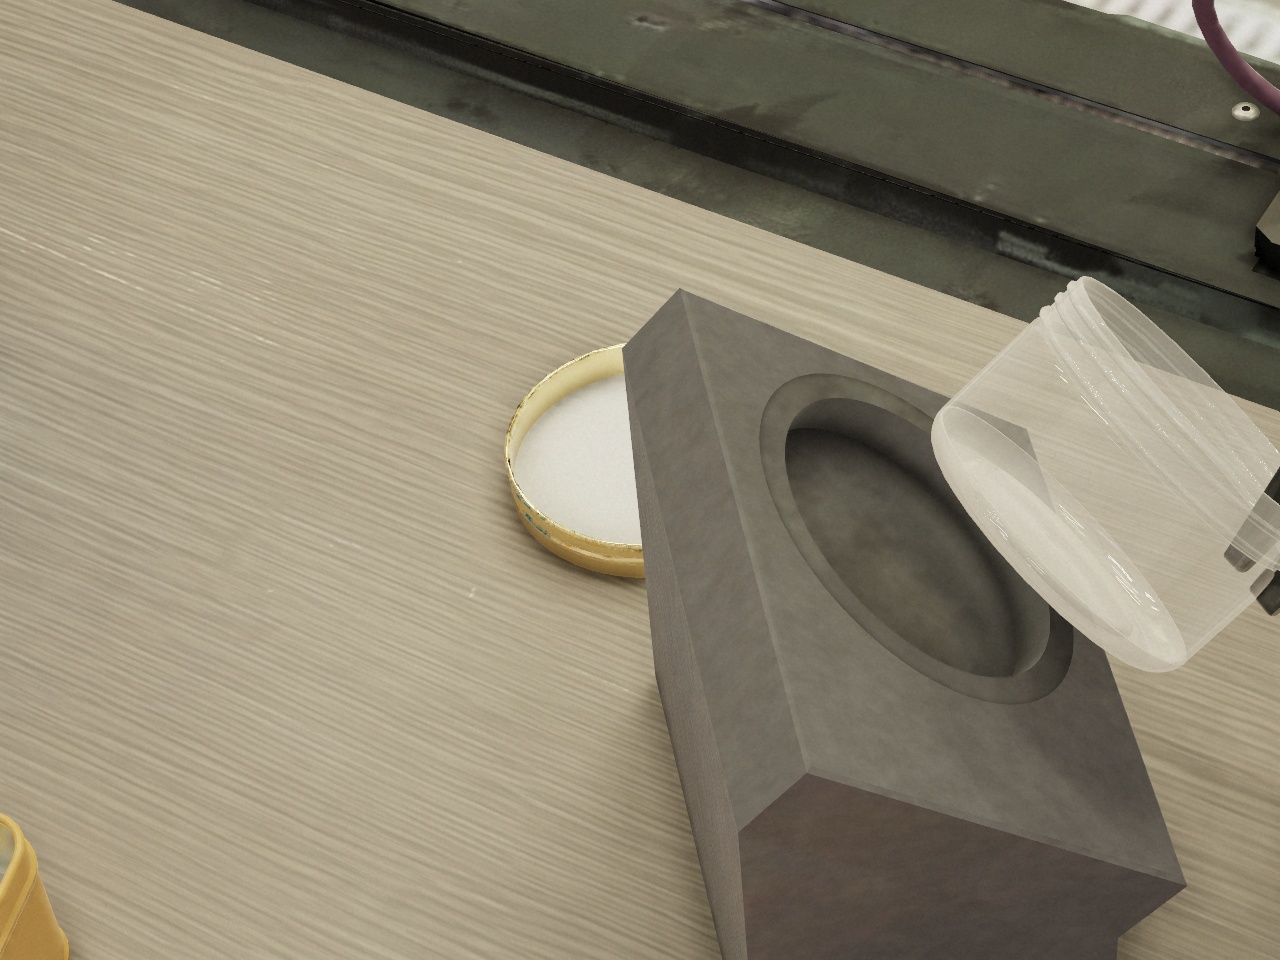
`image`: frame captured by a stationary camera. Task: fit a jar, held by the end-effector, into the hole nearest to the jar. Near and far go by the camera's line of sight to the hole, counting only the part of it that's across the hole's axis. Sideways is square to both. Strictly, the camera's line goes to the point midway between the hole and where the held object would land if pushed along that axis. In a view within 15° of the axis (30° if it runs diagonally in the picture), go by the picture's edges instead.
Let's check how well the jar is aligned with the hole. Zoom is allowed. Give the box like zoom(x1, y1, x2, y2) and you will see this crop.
zoom(640, 290, 1280, 930)
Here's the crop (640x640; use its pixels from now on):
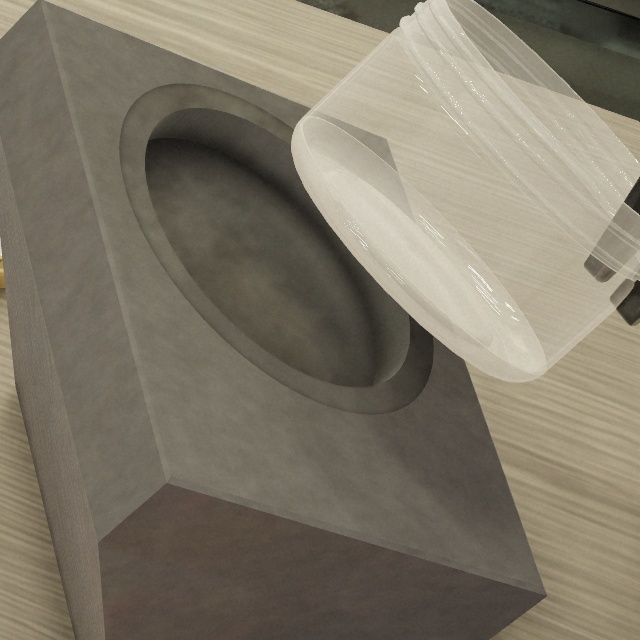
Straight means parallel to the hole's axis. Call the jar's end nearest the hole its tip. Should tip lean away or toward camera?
away
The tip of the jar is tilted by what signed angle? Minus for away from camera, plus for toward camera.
+17°
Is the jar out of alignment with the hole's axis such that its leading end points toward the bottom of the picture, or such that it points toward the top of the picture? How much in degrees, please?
Down, 1°
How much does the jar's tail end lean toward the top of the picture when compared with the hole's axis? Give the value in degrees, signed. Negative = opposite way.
1
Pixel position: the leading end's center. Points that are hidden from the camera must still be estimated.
[401, 263]
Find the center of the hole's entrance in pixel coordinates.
[280, 244]
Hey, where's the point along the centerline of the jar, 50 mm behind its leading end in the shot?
[558, 118]
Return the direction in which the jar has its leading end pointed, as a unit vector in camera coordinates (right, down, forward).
[-0.68, 0.67, 0.28]
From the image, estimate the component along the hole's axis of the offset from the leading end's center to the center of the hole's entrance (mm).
22 mm
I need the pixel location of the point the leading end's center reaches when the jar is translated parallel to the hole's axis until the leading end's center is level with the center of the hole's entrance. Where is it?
[340, 316]
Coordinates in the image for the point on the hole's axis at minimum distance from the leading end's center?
[339, 190]
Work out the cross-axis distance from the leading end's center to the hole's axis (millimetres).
23 mm
